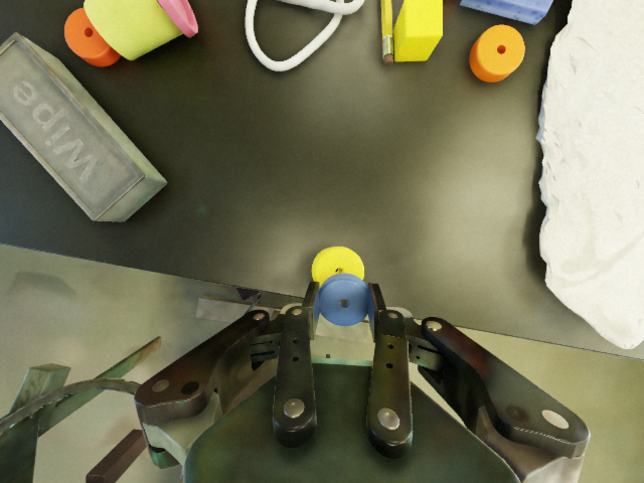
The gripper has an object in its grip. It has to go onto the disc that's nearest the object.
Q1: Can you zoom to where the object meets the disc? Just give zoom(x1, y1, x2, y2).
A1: zoom(270, 210, 420, 360)
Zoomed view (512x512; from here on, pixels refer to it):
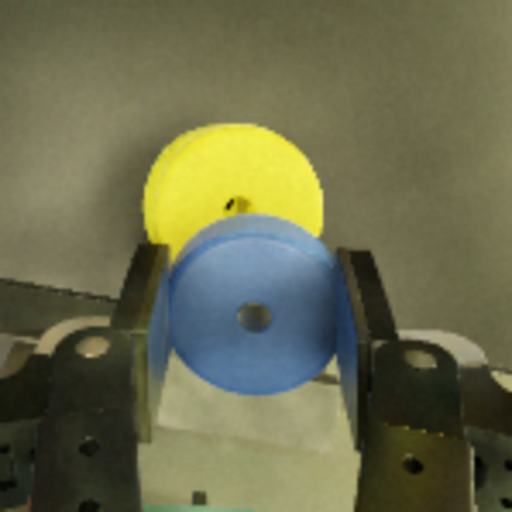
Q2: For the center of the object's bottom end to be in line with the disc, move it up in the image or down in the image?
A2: Up
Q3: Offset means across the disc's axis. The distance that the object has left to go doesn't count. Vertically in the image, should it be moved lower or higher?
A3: Higher
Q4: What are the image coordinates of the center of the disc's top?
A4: (239, 211)
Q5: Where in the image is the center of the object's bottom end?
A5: (254, 291)
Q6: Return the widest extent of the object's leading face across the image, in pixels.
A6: 174 px
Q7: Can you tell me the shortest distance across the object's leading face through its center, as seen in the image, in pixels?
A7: 156 px
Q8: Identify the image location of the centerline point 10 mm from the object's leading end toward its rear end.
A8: (254, 315)
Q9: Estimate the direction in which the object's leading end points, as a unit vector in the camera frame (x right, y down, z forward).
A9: [0.09, -0.25, 0.96]
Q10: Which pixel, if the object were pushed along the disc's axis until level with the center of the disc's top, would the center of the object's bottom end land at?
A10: (252, 286)
